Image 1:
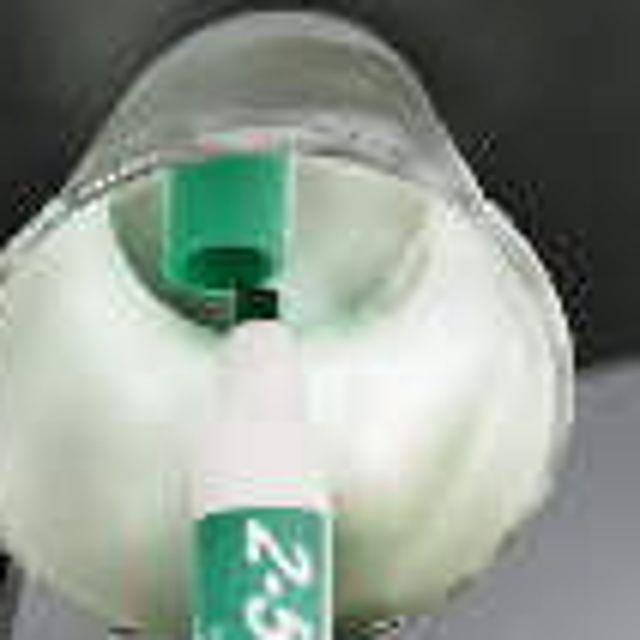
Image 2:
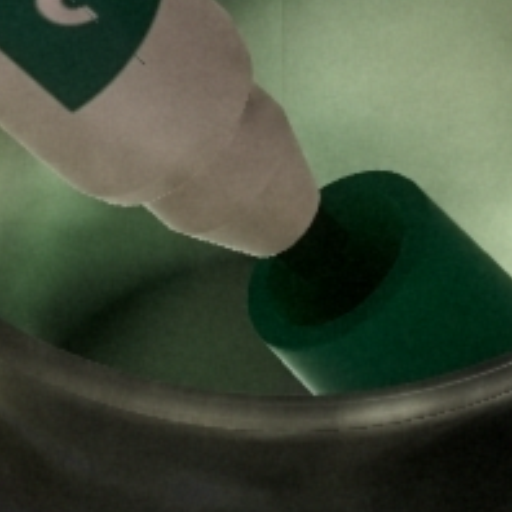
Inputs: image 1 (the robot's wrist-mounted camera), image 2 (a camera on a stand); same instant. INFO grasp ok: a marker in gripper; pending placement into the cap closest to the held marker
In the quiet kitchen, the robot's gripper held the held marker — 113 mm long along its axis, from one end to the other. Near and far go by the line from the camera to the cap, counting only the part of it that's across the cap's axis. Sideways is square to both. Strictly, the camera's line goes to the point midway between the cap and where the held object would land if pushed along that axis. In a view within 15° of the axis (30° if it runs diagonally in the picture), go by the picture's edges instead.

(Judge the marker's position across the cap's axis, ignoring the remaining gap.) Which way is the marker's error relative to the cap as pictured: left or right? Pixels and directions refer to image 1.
Right

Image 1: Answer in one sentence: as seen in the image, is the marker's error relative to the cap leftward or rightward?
Its error is rightward.

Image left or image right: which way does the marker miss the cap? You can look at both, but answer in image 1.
Image right

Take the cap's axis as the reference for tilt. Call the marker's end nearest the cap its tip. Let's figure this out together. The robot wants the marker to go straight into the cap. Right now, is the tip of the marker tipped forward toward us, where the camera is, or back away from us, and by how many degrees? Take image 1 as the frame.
Forward toward us, 4.0 degrees.

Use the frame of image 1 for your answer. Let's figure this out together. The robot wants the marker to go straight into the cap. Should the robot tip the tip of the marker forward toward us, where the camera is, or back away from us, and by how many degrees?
Back away from us, 4.0 degrees.

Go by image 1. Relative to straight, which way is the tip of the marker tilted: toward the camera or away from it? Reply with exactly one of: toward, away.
toward

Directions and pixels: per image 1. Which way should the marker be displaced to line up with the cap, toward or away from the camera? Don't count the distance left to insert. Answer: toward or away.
away

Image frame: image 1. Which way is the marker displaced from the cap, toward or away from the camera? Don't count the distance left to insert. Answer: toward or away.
toward

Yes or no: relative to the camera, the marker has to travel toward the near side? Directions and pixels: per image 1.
No
